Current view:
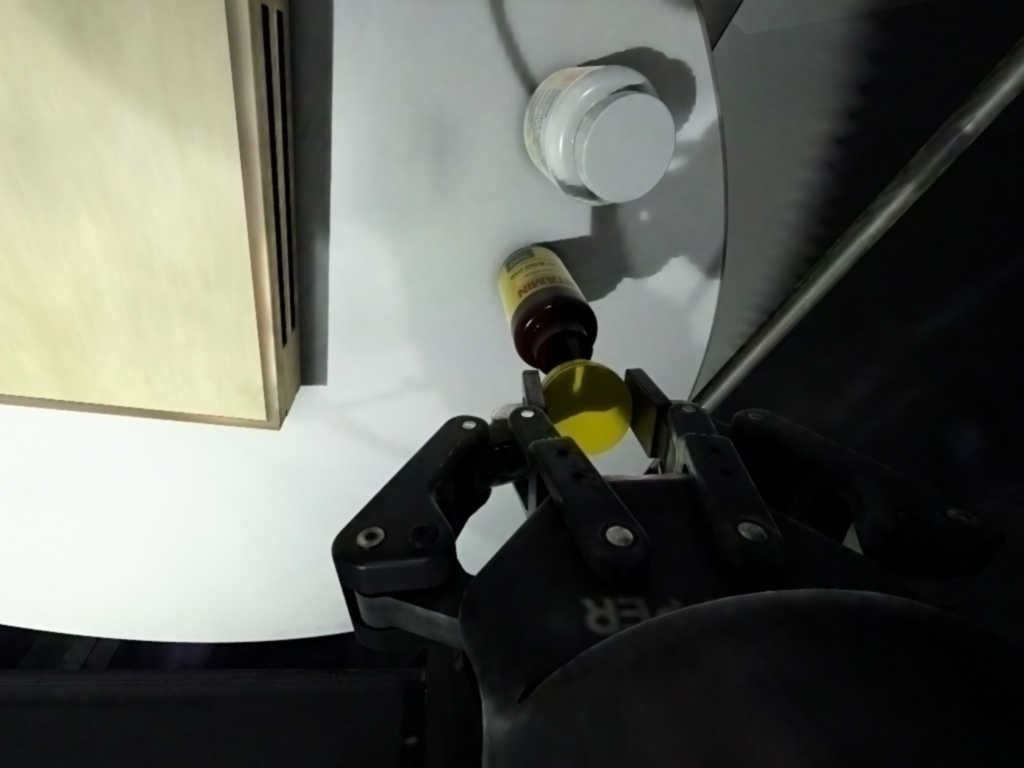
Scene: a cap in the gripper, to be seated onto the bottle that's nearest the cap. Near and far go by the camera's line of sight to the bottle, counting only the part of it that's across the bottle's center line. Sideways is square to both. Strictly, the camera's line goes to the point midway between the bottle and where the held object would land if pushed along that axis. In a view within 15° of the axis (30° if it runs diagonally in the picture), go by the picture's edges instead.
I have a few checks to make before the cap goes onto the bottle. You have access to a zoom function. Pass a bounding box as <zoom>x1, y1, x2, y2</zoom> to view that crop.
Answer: <zoom>450, 230, 690, 470</zoom>
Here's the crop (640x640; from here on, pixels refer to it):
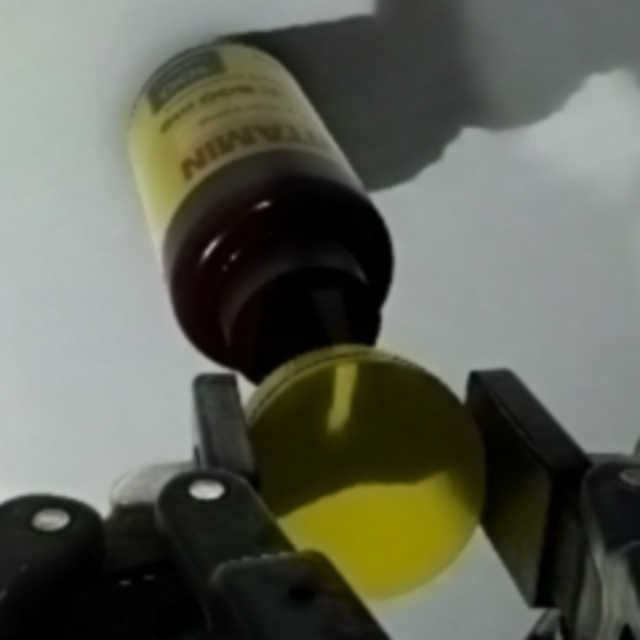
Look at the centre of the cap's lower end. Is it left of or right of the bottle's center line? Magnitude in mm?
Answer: left, 2.6 mm
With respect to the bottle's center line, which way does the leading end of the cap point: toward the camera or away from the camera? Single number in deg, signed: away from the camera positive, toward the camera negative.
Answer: +28
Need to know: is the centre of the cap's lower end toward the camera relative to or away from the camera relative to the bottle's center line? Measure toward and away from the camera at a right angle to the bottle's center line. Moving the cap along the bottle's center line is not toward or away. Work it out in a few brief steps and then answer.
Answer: Leading end at [346, 462], bottle at [305, 333]
Gap along the axis ≈ 47.9 mm
Pushed straight on, it lands at [281, 309]
Its miss has a component of 31.3 px toward the camera
Scale that way ≈ 3.93 px/mm
Offset = 31.3 / 3.93 = 8.0 mm
Answer: toward
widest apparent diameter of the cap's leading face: 241 px
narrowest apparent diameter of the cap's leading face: 229 px
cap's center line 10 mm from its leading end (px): [358, 477]
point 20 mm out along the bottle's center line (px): [331, 390]
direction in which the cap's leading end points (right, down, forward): [-0.02, -0.19, 0.98]
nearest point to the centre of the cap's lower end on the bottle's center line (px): [373, 487]
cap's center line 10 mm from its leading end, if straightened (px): [363, 503]
